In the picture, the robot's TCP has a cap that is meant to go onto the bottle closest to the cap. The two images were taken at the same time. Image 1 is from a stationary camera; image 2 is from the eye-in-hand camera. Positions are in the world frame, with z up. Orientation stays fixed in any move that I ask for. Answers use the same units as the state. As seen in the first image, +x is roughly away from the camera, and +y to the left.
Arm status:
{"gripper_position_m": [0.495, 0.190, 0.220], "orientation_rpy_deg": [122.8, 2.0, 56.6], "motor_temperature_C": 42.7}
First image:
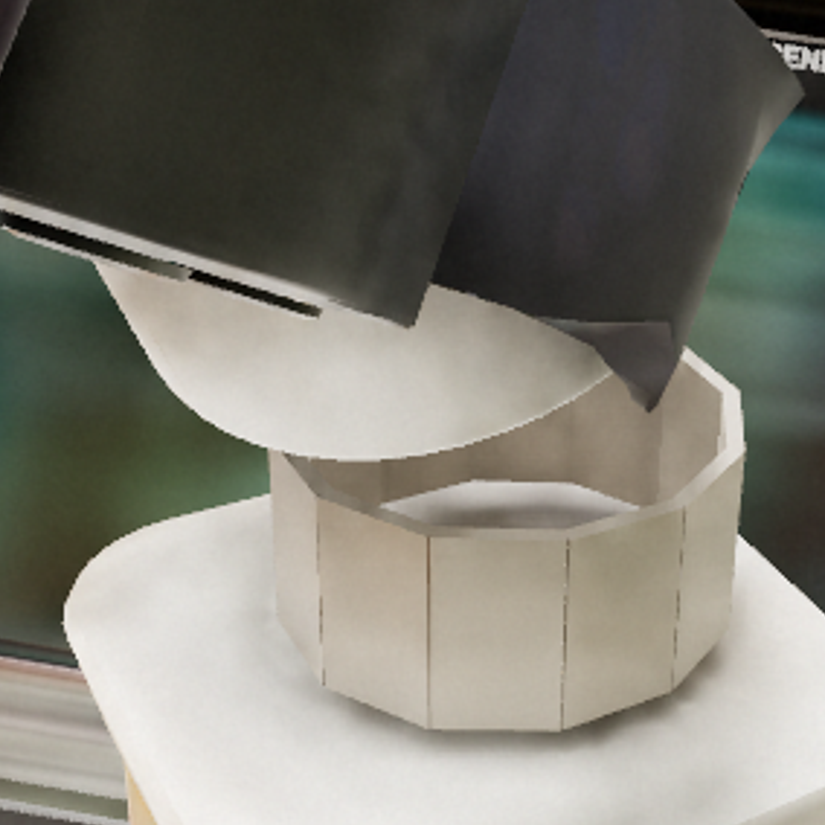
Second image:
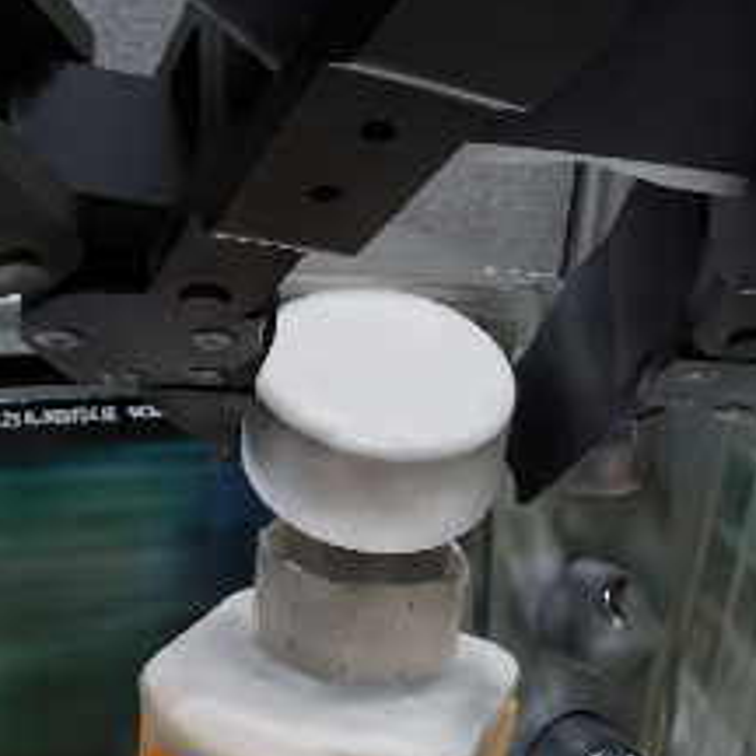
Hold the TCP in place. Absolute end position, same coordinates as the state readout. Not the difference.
[0.495, 0.190, 0.220]
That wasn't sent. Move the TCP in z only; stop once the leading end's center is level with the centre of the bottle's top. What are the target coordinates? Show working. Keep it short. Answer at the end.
Now at [0.495, 0.190, 0.220]
Move by [0.000, 0.000, -0.017]
x: 0.495 + 0.000 = 0.495
y: 0.190 + 0.000 = 0.190
z: 0.220 - 0.017 = 0.203
=> [0.495, 0.190, 0.203]
